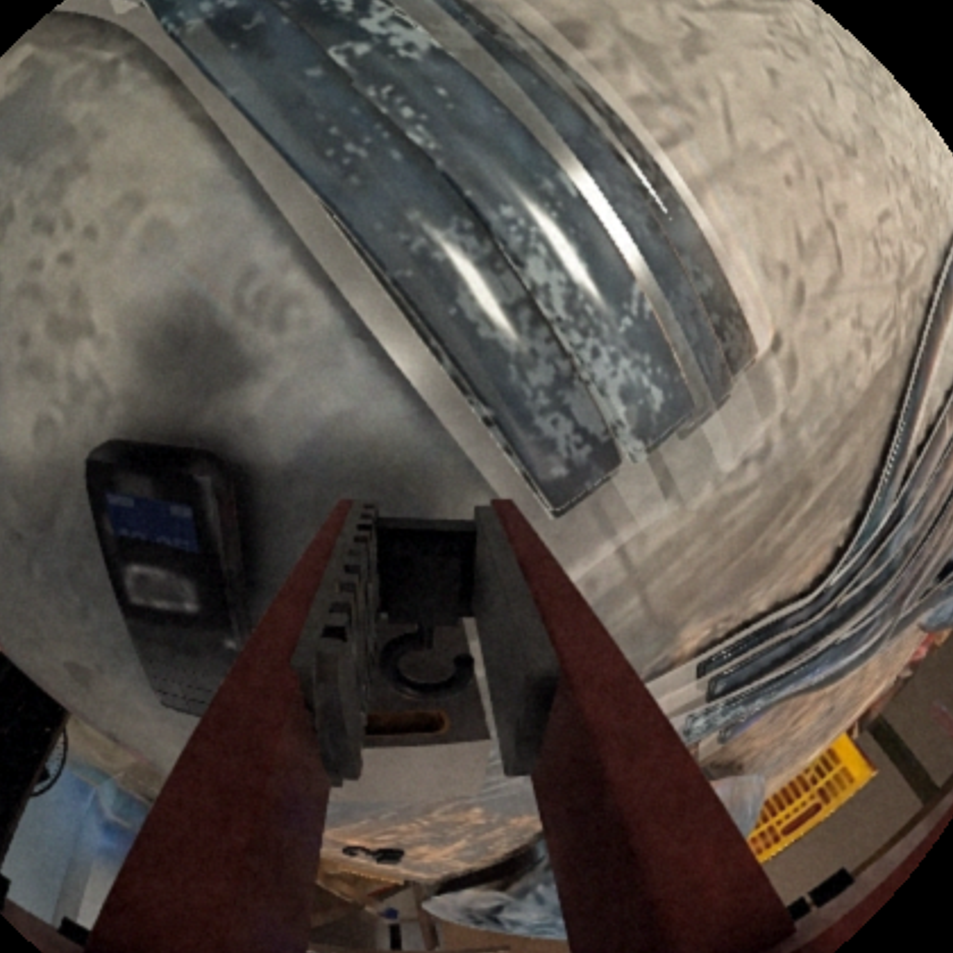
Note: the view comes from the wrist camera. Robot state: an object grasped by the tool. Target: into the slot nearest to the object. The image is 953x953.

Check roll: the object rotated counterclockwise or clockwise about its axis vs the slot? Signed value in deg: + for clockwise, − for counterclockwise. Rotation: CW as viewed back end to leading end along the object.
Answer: 9
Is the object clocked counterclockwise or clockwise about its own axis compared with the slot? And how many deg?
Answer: Clockwise, 9°
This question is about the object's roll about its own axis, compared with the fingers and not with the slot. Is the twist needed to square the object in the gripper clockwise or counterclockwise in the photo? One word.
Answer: counterclockwise
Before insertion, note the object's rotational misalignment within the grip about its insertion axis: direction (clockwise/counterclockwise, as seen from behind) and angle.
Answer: Clockwise, 6°
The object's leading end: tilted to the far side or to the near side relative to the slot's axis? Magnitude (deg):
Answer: Near side, 2°
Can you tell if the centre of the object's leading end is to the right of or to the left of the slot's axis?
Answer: Right
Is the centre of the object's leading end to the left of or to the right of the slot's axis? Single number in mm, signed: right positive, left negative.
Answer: 6.2
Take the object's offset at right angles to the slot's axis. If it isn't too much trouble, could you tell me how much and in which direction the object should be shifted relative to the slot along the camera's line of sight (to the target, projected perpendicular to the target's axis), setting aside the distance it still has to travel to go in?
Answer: 4.6 mm away from the camera
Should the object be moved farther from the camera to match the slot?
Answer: Yes
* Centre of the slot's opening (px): (401, 723)
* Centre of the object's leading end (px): (426, 698)
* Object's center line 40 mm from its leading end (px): (425, 543)
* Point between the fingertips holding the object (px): (425, 551)
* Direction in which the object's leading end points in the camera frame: [-0.01, 0.93, 0.37]
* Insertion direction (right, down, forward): [-0.01, 0.92, 0.40]
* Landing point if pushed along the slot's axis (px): (426, 737)
